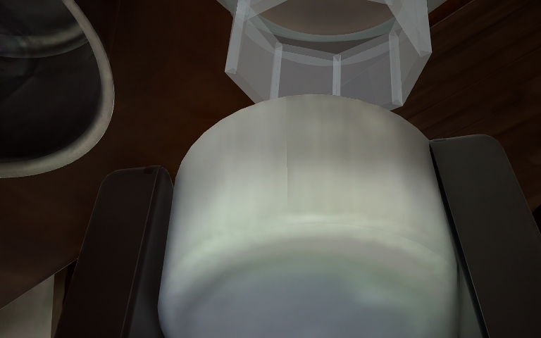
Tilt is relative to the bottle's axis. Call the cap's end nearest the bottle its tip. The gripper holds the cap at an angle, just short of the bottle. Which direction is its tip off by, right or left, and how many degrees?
Left, 3.9 degrees

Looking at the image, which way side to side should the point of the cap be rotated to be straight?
Right

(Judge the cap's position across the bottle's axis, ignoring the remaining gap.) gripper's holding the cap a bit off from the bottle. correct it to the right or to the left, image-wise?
to the right

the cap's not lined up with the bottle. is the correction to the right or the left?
to the right

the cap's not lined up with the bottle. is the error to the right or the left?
to the left

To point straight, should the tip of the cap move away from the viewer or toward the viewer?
toward

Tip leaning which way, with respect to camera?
Away from the camera.

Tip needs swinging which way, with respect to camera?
Toward the camera.

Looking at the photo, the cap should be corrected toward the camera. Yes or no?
Yes

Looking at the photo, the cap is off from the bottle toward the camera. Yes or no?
No
